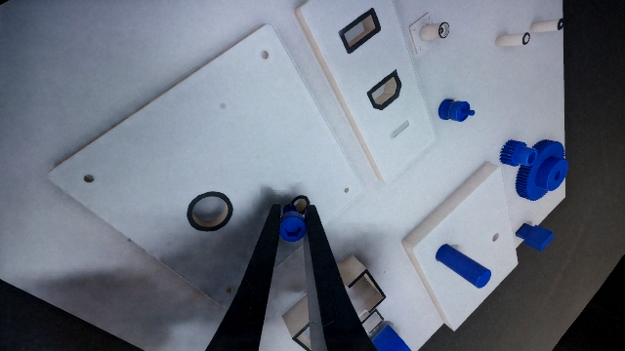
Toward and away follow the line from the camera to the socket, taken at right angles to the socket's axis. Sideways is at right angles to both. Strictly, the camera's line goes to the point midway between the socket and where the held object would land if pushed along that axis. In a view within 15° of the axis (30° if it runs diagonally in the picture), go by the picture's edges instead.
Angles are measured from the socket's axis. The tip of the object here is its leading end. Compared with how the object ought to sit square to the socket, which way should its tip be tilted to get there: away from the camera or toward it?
Toward it
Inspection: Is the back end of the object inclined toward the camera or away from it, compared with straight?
The back end is inclined 20° toward the camera.
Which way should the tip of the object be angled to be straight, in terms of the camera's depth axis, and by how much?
Toward the camera, 20°
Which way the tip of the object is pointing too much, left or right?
It points too much to the right.
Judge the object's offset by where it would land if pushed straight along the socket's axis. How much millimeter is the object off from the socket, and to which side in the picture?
6 mm to the left
